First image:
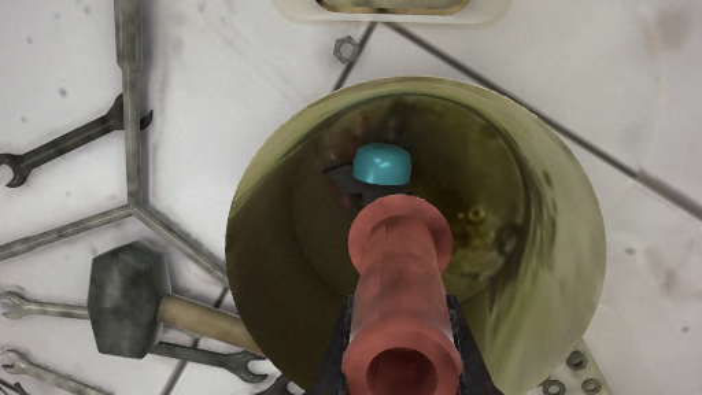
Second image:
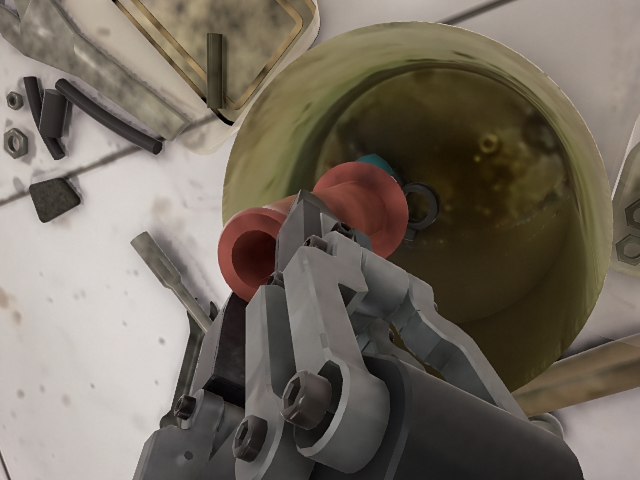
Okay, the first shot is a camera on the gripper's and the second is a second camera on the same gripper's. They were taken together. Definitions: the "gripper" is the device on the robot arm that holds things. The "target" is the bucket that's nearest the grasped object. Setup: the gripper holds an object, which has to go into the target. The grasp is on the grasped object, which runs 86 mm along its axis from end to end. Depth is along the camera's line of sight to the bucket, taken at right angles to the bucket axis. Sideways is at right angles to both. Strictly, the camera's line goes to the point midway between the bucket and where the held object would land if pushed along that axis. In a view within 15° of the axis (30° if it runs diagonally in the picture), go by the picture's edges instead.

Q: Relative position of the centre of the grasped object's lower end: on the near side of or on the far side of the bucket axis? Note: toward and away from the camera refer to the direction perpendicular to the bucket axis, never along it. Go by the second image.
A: Far side
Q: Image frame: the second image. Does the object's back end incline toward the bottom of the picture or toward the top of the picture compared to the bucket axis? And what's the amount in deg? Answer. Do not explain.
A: 0.7° up
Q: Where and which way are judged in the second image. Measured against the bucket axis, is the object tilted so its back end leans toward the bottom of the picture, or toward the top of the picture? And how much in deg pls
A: 0.7° up
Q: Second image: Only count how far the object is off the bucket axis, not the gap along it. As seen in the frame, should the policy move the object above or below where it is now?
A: Below
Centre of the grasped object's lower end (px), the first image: [399, 242]
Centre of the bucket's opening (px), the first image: [406, 270]
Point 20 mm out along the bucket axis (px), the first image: [406, 292]
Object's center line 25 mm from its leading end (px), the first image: [400, 267]
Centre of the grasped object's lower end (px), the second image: [358, 213]
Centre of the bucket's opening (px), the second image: [390, 230]
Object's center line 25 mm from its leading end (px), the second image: [337, 223]
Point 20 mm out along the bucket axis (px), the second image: [376, 240]
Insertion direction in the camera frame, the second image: [0.39, -0.21, 0.90]
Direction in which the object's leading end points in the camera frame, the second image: [0.39, -0.19, 0.90]
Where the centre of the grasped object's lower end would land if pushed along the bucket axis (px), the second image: [361, 211]
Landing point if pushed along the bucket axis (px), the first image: [399, 239]
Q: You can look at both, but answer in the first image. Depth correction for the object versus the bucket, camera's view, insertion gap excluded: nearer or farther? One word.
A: farther
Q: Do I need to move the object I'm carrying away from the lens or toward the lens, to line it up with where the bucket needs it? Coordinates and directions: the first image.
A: I need to move it away from the lens.
